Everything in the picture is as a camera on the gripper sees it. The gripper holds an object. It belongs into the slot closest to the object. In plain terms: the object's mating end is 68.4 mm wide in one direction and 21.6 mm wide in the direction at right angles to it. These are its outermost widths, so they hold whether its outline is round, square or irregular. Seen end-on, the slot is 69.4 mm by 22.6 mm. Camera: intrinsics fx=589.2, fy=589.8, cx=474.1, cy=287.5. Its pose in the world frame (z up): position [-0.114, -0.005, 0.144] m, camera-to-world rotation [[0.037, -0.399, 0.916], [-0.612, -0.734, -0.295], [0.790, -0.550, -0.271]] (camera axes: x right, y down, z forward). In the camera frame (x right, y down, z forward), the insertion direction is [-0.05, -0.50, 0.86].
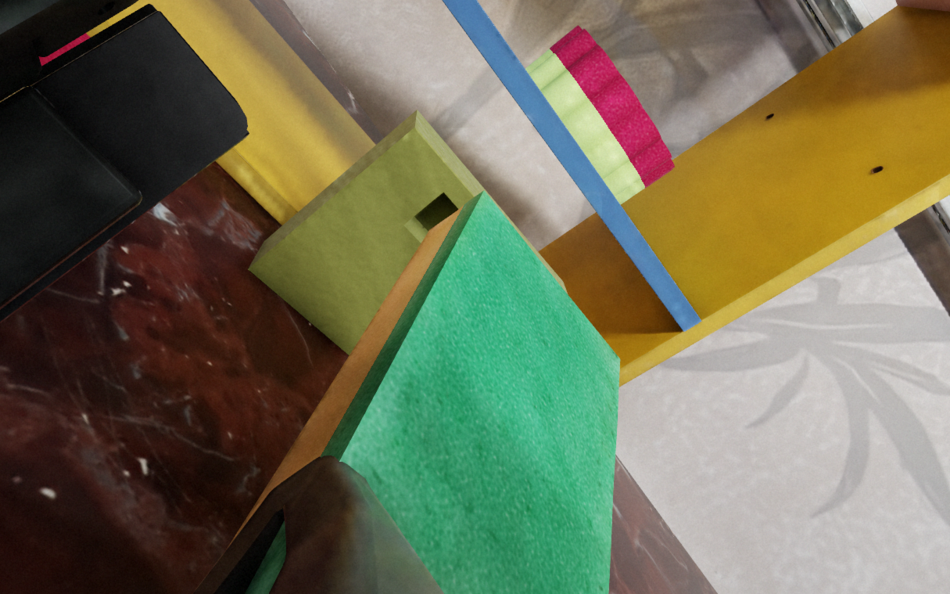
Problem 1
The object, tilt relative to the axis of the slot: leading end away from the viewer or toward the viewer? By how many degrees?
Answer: Toward, 1 degree
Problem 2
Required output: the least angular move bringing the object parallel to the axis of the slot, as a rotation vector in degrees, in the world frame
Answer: [-2, 15, 7]
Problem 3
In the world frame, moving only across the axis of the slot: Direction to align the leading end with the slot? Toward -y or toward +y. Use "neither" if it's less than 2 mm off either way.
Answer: -y
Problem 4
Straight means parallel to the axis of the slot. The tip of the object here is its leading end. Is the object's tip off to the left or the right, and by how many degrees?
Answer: The right, 17°
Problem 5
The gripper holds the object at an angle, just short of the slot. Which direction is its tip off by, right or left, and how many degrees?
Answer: Right, 17 degrees
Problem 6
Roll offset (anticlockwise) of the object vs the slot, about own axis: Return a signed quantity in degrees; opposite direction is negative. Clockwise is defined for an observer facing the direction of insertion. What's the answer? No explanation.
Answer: +1
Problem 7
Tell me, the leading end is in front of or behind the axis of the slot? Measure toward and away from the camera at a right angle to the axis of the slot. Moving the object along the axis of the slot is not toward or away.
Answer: In front
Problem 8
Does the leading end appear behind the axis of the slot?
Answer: No
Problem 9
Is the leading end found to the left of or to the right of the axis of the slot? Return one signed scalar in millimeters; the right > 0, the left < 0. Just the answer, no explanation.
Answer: +17.1
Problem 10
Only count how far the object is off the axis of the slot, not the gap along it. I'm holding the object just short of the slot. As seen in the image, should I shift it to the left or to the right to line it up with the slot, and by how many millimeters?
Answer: To the left, 17.1 mm
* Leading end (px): [528, 294]
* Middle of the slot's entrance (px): [474, 264]
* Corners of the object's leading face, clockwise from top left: [429, 227], [484, 189], [621, 358], [564, 382]
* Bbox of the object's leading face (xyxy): [429, 189, 621, 382]
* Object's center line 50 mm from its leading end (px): [493, 413]
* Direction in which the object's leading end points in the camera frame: [0.23, -0.55, 0.80]
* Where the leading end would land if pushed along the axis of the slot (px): [503, 197]
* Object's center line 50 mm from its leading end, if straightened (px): [557, 406]
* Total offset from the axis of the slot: 33.6 mm
